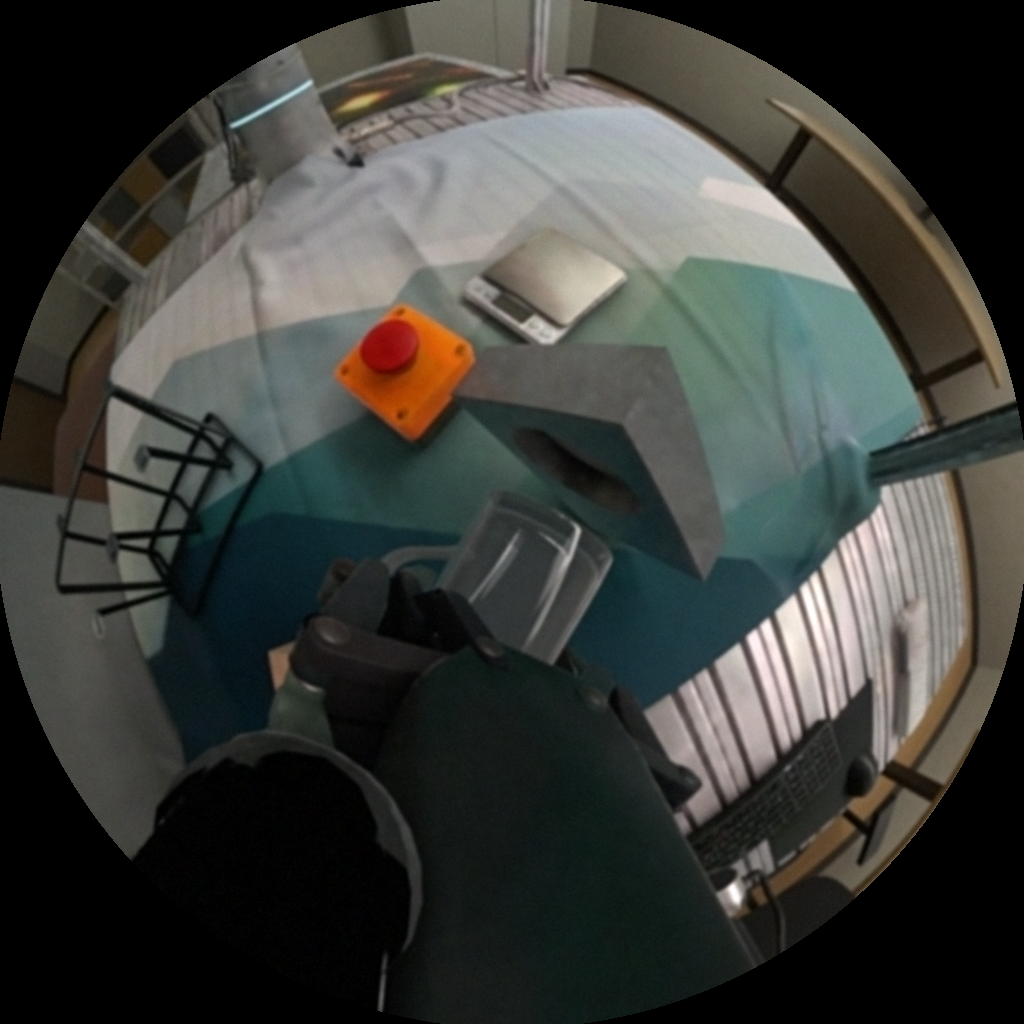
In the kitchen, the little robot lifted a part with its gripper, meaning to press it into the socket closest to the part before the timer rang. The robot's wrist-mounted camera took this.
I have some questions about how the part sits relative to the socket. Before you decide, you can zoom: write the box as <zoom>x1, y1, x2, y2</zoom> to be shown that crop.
<zoom>420, 390, 710, 680</zoom>
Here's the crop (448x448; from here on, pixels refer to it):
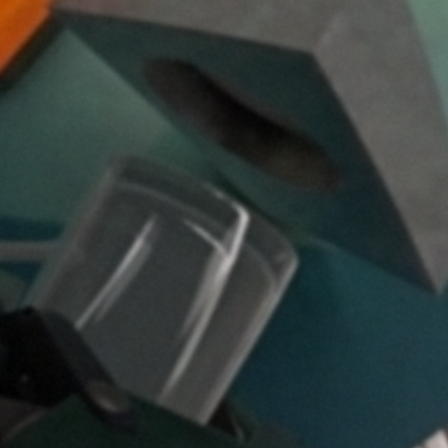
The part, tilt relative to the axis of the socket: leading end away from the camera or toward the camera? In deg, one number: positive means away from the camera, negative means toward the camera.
+8
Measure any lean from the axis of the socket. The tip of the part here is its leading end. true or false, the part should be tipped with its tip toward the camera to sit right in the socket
true
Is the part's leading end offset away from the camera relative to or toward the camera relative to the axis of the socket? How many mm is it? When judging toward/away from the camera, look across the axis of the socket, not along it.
15.5 mm away
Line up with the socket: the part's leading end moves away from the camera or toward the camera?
Toward
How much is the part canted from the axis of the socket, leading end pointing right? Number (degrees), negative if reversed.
-3
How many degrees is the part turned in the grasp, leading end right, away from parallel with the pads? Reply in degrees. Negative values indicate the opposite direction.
+2
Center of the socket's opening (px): x=239, y=129
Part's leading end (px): x=201, y=212
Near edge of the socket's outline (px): x=258, y=96
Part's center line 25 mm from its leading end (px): x=162, y=279
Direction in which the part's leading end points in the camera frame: [0.50, -0.84, 0.21]
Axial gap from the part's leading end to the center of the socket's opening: 26.3 mm
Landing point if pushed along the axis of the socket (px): x=243, y=145
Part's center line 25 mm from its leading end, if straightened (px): x=159, y=277
